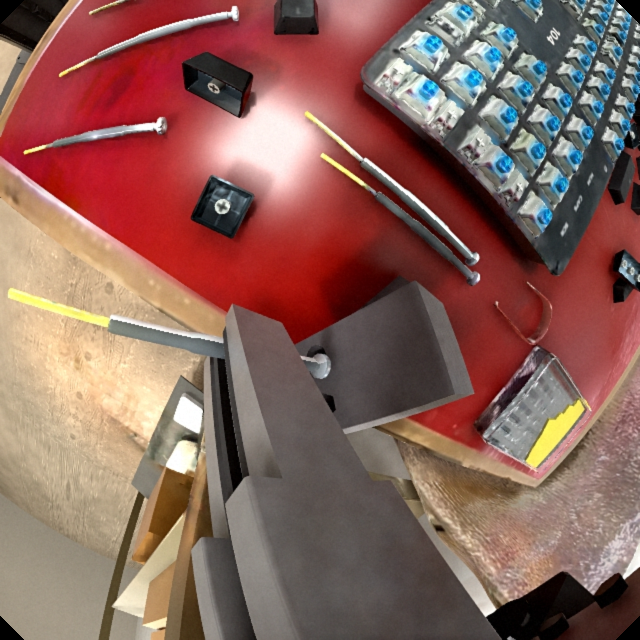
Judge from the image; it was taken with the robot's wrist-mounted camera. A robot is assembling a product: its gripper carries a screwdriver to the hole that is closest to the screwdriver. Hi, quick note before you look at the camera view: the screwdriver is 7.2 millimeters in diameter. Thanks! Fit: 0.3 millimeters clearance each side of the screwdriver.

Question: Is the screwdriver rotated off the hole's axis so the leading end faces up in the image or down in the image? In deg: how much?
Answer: down, 1°
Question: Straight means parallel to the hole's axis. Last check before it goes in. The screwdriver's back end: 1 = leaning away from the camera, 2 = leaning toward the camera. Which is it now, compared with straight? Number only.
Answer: 1
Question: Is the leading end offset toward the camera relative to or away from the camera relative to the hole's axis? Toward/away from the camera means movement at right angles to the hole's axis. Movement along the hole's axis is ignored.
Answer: toward
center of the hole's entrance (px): [315, 357]
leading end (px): [323, 366]
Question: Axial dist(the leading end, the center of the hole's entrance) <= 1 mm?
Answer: yes
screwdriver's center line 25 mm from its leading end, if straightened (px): [253, 355]
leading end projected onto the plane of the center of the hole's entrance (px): [323, 366]
